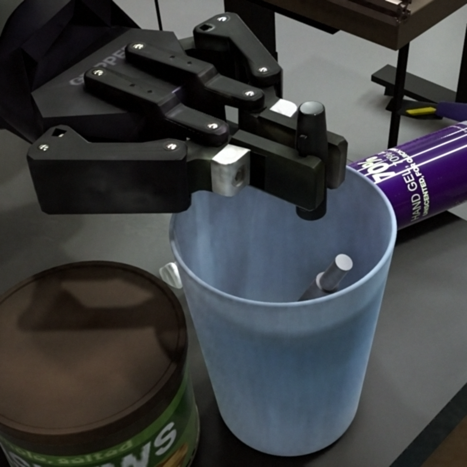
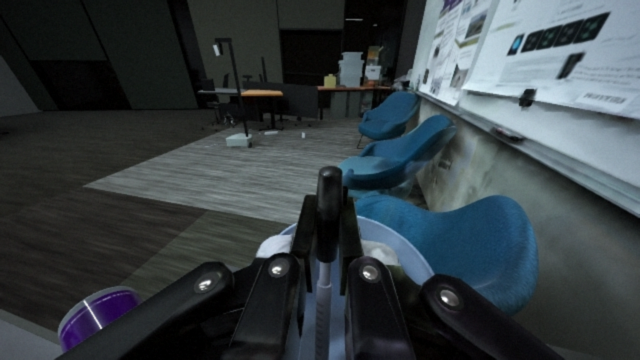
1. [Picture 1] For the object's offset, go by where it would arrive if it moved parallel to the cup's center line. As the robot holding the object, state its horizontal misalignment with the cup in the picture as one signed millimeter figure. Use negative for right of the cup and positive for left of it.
-11.9 mm

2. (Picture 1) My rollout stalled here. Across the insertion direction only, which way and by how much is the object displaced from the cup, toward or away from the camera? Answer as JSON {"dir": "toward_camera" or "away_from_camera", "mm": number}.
{"dir": "away_from_camera", "mm": 3.2}

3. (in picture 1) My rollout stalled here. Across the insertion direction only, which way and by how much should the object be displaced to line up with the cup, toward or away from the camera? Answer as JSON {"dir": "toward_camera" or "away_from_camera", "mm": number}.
{"dir": "toward_camera", "mm": 3.2}

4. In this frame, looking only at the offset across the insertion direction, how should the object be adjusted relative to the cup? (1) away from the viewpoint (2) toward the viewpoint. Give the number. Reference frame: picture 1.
2
